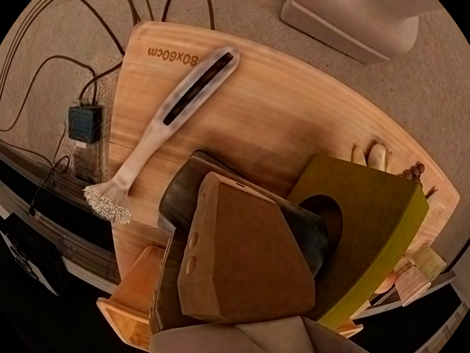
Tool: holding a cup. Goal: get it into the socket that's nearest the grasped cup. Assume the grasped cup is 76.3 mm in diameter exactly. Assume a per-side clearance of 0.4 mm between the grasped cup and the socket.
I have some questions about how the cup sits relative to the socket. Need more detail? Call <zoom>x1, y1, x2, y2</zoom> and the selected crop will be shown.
<zoom>110, 83, 380, 353</zoom>
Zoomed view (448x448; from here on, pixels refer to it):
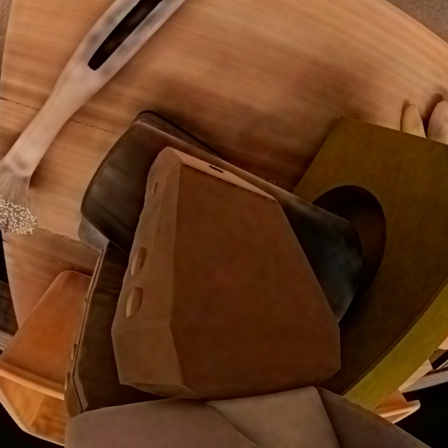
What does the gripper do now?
Swing the cup's back end 3 deg down in the image and 7 deg closer to the camera, pivoting on its leading end. Shift the cup 0.0198 m up in the image and 0.0049 m farther from the camera. Then slide it straight in.
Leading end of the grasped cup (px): [304, 284]
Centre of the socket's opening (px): [324, 250]
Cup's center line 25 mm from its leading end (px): [264, 263]
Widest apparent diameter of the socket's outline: 147 px
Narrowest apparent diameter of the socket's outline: 95 px
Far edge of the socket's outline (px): [287, 236]
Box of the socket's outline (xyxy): [276, 185, 386, 322]
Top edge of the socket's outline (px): [353, 184]
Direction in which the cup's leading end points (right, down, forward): [0.84, 0.53, 0.10]
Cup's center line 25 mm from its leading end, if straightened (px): [265, 267]
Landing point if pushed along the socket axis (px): [313, 287]
